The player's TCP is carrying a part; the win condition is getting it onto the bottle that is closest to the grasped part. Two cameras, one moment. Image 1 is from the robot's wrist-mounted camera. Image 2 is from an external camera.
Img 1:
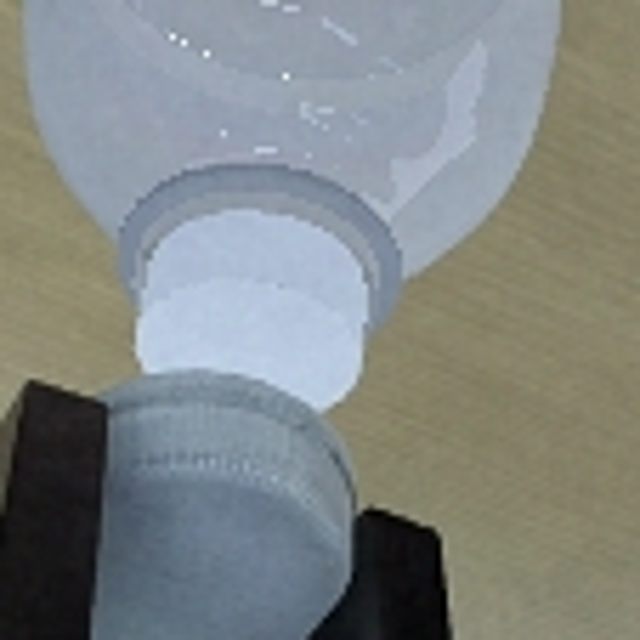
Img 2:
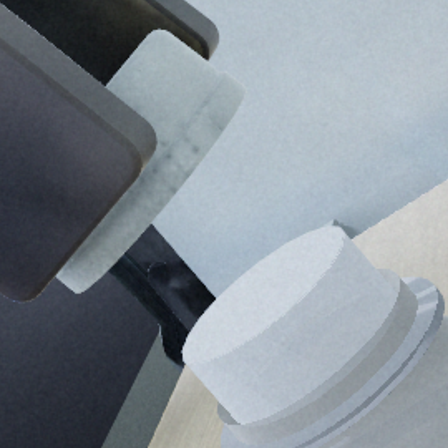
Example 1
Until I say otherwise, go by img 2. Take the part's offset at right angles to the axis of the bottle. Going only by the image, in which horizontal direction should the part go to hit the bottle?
Rightward
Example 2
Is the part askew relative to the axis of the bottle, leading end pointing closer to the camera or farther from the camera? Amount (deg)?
Closer, 4 deg
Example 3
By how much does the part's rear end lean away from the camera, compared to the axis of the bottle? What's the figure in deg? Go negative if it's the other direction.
4
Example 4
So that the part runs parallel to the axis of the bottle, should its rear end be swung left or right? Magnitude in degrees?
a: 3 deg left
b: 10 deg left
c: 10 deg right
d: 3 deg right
c
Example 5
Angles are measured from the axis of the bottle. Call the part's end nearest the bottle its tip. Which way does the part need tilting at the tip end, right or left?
Left
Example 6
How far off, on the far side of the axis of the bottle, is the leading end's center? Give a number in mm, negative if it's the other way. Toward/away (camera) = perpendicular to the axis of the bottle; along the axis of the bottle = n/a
-3
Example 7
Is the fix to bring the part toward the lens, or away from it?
Away from the lens, 3 mm.
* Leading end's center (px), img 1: x=199, y=484
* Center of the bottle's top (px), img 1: x=247, y=356
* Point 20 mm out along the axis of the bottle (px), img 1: x=225, y=530
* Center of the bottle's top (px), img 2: x=260, y=292
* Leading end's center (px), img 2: x=161, y=191
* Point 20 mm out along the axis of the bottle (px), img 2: x=139, y=155
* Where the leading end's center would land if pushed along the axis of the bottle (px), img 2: x=259, y=303
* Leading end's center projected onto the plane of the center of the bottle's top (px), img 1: x=218, y=348
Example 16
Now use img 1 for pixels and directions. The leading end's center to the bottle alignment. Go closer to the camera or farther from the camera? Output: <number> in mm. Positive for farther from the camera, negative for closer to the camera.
1
